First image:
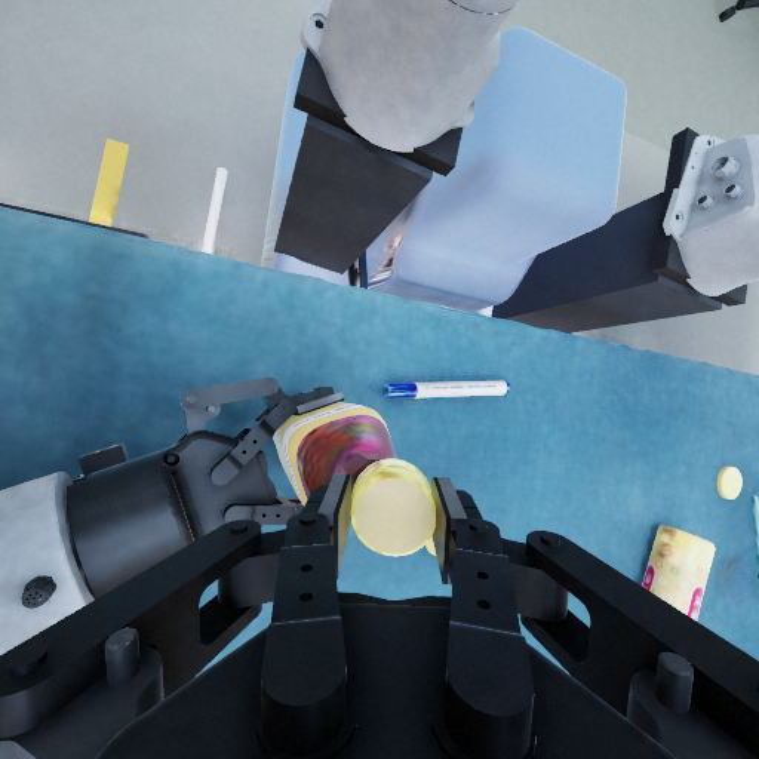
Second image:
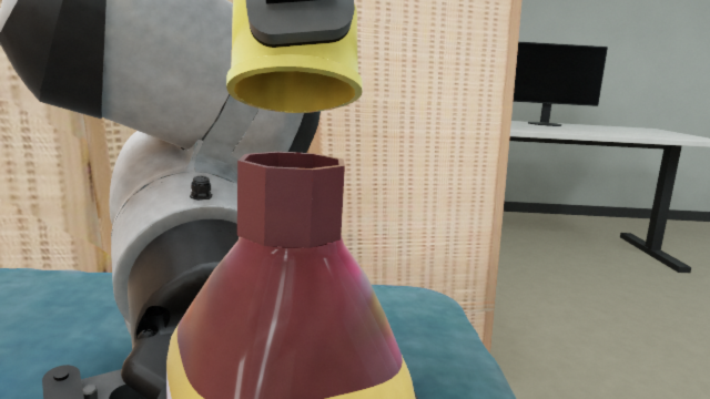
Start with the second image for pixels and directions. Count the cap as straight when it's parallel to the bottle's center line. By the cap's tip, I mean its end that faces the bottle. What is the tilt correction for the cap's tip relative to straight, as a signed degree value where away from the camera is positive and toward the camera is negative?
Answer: +21°

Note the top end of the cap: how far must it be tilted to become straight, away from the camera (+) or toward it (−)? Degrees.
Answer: -21°
